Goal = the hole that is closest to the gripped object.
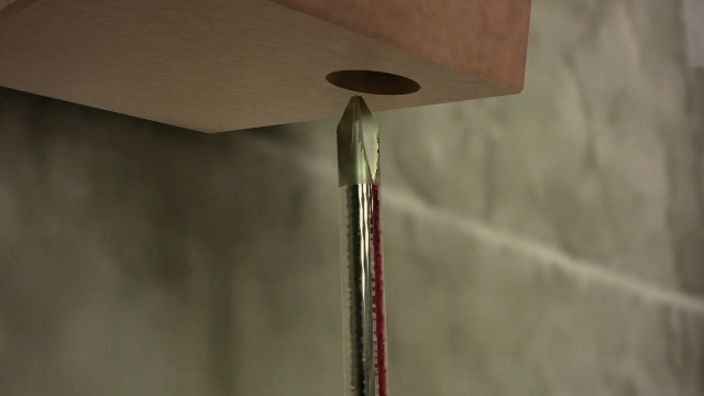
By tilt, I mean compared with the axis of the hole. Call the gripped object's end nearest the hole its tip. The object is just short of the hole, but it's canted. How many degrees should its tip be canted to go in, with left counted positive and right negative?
-8°
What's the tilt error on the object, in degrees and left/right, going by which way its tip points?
8° left
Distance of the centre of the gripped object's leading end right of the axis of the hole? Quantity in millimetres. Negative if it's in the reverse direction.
-2
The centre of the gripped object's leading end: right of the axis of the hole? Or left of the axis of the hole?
left
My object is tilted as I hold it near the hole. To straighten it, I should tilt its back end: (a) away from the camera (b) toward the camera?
a
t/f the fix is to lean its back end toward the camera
false
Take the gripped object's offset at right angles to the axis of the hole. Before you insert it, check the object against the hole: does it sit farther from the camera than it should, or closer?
Farther
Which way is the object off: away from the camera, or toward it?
away
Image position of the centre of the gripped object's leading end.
[356, 96]
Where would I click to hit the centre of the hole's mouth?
[373, 83]
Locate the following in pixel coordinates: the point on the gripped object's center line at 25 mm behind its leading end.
[364, 337]
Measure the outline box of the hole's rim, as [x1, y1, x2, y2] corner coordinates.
[325, 69, 420, 95]
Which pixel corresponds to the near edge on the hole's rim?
[374, 70]
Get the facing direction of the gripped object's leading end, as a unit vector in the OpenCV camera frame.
[-0.03, -0.99, 0.16]
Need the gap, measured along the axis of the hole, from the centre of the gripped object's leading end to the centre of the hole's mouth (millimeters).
1 mm
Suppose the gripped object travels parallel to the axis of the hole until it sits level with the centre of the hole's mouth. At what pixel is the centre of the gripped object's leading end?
[357, 86]
